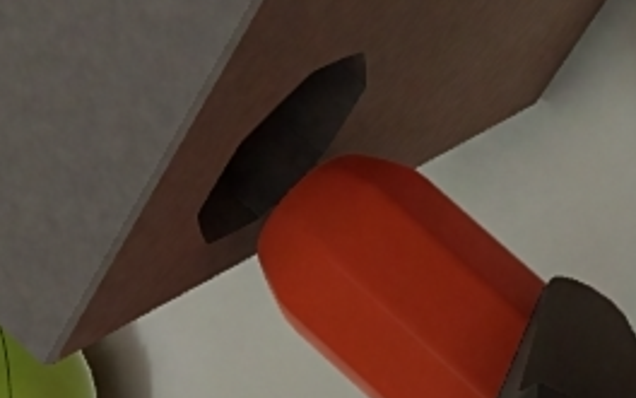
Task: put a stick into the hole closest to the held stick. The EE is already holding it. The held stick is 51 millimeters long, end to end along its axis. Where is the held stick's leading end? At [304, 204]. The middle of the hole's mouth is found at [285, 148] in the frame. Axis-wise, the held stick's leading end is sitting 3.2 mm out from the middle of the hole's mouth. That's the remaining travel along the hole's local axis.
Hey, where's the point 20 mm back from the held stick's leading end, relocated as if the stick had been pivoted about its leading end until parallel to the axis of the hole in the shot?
[465, 344]

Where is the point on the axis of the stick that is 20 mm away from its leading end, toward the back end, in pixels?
[461, 344]

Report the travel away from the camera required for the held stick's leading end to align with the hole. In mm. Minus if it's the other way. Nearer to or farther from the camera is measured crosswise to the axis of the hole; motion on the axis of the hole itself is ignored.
-5.9

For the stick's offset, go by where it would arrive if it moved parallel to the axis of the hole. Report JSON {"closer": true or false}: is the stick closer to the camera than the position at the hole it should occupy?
{"closer": false}

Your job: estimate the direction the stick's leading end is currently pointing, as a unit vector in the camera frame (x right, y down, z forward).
[-0.75, -0.64, 0.17]

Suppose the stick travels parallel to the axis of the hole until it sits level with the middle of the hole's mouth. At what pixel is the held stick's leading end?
[278, 182]

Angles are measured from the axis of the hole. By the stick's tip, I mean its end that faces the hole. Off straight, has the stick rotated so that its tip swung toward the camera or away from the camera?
Away from the camera
